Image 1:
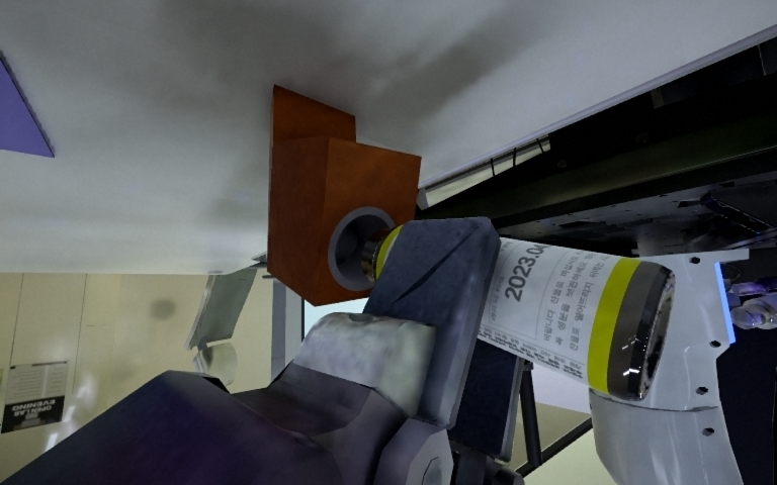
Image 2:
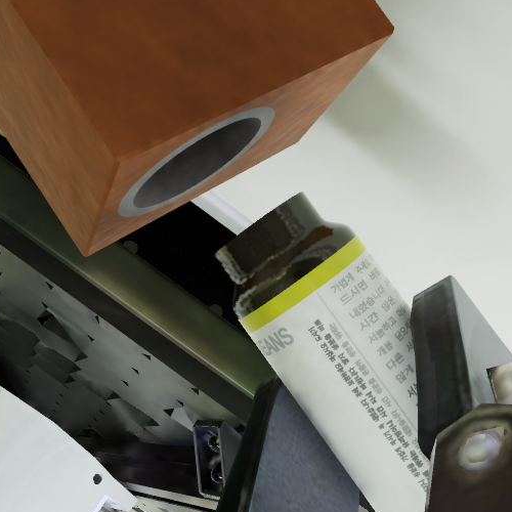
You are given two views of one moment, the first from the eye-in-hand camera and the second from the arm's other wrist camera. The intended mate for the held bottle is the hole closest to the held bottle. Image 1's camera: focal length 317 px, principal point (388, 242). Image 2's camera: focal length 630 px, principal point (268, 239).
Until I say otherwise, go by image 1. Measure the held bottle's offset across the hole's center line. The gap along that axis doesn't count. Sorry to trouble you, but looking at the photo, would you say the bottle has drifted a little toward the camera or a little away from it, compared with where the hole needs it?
toward

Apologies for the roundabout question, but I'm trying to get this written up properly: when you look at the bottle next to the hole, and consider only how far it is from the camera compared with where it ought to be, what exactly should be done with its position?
Move it farther from the camera

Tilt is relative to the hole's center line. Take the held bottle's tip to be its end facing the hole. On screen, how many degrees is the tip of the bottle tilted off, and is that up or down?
3°, down

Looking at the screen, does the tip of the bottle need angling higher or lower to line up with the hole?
Higher

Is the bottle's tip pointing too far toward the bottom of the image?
Yes
